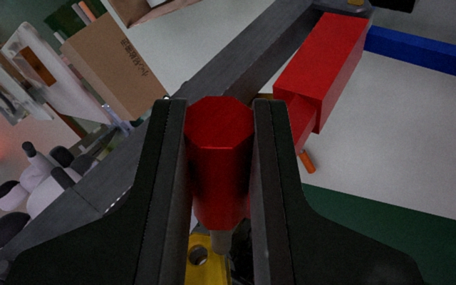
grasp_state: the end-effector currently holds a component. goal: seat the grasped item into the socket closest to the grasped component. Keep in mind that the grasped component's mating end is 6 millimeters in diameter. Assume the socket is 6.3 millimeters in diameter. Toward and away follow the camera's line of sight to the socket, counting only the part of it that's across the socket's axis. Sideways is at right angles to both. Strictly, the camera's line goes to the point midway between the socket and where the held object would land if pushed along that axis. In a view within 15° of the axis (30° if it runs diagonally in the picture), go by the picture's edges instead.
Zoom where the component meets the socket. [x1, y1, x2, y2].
[160, 175, 270, 285]
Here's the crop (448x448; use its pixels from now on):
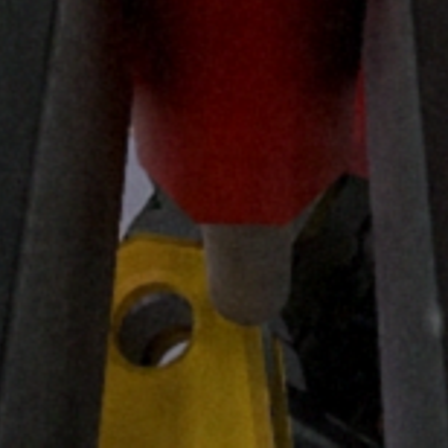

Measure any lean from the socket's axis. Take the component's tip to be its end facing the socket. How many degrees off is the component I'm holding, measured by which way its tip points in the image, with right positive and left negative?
-8°

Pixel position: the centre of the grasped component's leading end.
[249, 297]

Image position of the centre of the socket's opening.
[151, 321]

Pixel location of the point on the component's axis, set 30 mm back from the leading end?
[244, 95]

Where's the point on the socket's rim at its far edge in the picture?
[133, 285]

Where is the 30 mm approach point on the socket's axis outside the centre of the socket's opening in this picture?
[38, 142]

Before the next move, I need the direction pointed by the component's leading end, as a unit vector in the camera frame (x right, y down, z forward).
[-0.01, 0.64, 0.77]

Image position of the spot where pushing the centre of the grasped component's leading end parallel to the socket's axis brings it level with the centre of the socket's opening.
[255, 310]

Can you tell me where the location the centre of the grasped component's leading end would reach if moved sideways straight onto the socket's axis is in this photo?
[143, 309]
